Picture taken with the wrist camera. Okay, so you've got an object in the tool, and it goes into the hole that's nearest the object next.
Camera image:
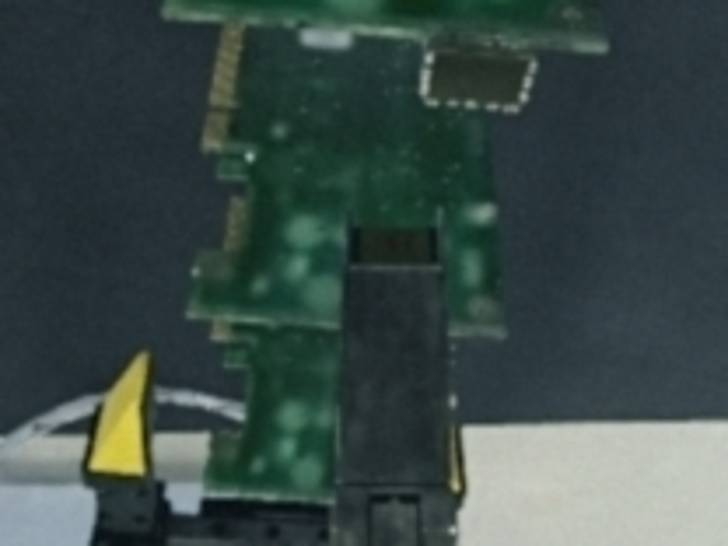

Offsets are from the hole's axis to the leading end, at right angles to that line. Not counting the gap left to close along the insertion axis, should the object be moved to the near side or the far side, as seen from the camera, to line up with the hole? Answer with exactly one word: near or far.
near
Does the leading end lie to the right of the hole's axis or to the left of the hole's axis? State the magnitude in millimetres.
left, 12.2 mm
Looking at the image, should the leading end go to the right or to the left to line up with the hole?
right
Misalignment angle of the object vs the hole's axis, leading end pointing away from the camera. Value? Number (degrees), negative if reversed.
-3
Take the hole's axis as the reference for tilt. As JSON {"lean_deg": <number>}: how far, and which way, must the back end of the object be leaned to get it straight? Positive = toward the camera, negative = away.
{"lean_deg": 3}
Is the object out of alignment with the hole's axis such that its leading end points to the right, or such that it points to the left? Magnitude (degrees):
0 deg
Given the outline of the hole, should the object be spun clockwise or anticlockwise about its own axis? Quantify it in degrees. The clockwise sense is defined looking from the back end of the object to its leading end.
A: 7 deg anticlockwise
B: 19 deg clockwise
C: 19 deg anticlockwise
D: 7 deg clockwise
D
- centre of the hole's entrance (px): (477, 79)
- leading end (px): (395, 221)
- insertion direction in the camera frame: [0.03, -0.76, 0.65]
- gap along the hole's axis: 19.9 mm
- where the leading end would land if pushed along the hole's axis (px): (395, 120)
